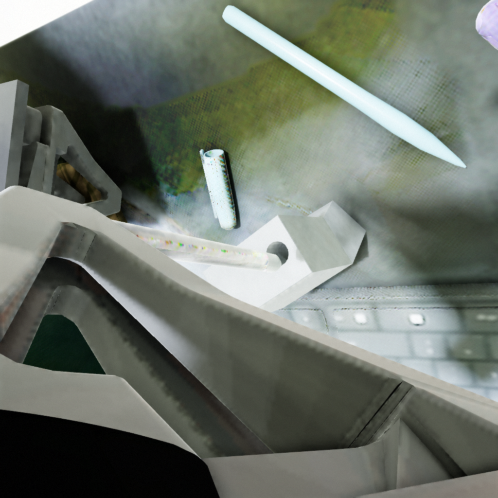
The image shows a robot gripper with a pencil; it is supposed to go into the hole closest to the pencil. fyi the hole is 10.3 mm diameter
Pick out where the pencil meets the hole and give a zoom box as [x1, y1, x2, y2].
[170, 180, 350, 360]
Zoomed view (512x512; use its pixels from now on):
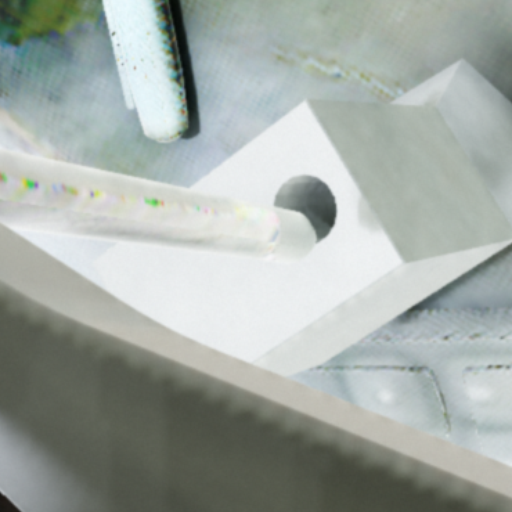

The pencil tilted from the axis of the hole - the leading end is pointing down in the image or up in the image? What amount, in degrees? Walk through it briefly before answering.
Leading end at (299, 238)
50 mm back along its center line: (73, 200)
If it were straight, that would be at (59, 275)
The difference has a component of 72.5 px up in the image
At about 10.91 px/mm, that's 72.5 / 10.91 = 6.6 mm
Its tail end leans asin(6.6 / 50) = 8° that way, so its leading end points down in the image
Answer: 8° down

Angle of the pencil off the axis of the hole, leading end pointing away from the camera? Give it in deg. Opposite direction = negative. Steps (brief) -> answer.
Leading end at (299, 238)
50 mm back along its center line: (73, 200)
If it were straight, that would be at (59, 275)
The difference has a component of 19.9 px closer to the camera
At about 8.85 px/mm, that's 19.9 / 8.85 = 2.2 mm
Its tail end leans asin(2.2 / 50) = 3° that way, so its leading end points farther from the camera
Answer: 3

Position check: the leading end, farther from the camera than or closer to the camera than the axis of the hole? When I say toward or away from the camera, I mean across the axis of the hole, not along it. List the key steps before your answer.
Leading end at (299, 238), hole at (304, 209)
Gap along the axis ≈ 27.1 mm
Pushed straight in, it lands at (383, 226)
Its miss has a component of 75.8 px closer to the camera
Scale that way ≈ 6.3 px/mm
Offset = 75.8 / 6.3 = 12.0 mm
Answer: closer

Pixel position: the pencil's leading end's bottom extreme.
(301, 261)

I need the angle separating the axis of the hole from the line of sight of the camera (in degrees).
26

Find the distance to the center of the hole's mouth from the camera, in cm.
19.5 cm

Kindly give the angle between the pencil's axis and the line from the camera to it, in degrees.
25

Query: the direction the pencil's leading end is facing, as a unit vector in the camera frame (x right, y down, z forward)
[0.46, 0.10, 0.88]

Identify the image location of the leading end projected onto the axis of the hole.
(212, 219)
